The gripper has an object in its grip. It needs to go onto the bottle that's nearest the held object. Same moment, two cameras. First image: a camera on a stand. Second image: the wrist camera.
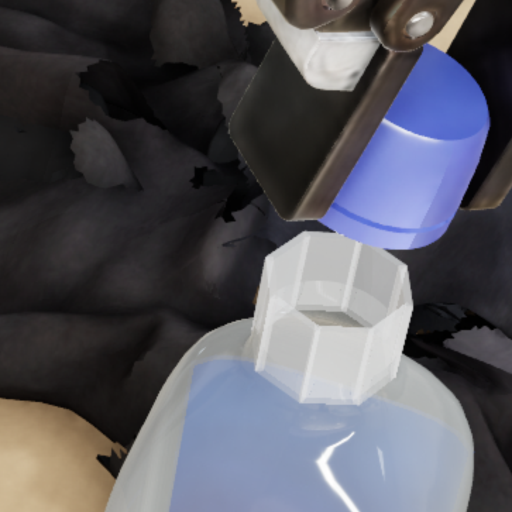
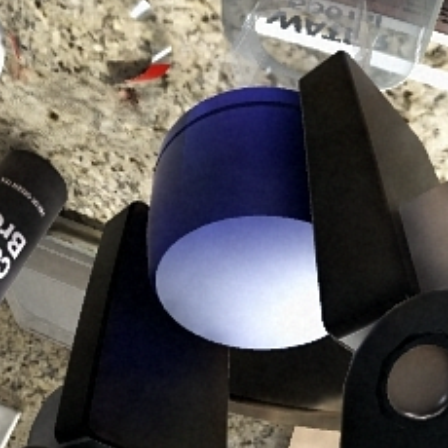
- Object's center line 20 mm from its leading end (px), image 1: (411, 92)
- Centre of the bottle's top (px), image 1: (339, 282)
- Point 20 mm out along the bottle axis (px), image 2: (271, 137)
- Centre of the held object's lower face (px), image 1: (360, 183)
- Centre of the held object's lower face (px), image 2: (262, 177)
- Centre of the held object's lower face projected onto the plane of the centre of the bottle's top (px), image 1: (335, 296)
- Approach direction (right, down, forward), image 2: [0.23, -0.61, 0.76]
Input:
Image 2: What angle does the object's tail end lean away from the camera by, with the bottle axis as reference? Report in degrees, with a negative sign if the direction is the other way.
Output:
-8
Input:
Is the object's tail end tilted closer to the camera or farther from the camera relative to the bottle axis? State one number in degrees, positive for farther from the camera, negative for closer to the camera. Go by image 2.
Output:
-8
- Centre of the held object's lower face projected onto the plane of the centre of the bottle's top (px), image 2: (295, 86)
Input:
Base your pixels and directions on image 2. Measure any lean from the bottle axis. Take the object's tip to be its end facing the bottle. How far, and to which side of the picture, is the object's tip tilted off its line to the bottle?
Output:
12° to the left
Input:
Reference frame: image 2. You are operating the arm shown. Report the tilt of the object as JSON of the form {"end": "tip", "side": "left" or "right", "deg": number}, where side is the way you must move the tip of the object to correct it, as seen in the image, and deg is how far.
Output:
{"end": "tip", "side": "right", "deg": 12}
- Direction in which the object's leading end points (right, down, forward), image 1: [-0.42, 0.71, 0.57]
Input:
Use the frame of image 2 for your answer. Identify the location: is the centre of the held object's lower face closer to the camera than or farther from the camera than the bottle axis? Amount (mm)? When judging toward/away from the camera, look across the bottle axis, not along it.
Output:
Farther, 4 mm
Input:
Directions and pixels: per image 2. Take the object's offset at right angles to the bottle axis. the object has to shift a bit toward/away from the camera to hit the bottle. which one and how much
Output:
toward, 4 mm
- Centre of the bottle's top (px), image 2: (296, 69)
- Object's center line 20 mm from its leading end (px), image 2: (261, 283)
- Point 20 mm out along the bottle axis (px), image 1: (359, 193)
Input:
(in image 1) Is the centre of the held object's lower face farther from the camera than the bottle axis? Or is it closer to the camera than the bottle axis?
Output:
Closer
